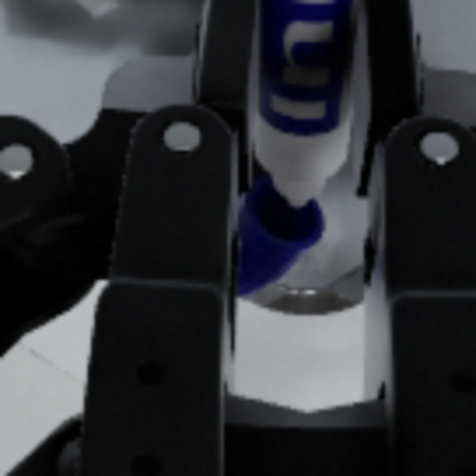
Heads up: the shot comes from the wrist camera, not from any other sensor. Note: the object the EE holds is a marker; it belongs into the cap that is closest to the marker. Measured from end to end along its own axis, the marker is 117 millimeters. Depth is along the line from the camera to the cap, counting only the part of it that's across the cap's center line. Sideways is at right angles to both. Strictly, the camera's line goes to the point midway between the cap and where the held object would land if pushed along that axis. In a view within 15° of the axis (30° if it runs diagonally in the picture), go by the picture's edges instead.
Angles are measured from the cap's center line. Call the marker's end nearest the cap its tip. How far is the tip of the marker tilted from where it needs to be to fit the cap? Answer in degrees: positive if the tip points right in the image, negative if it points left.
+19.8°
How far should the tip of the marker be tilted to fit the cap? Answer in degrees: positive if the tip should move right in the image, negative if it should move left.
-19.8°
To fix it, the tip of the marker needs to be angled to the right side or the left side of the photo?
It needs to be angled to the left side.
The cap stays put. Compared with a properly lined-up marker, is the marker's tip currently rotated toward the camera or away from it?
The tip is rotated 17.0° away from the camera.
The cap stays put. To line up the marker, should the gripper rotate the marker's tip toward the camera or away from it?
Rotate the tip 17.0° toward the camera.
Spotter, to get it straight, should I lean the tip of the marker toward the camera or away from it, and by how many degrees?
Toward the camera, 17.0°
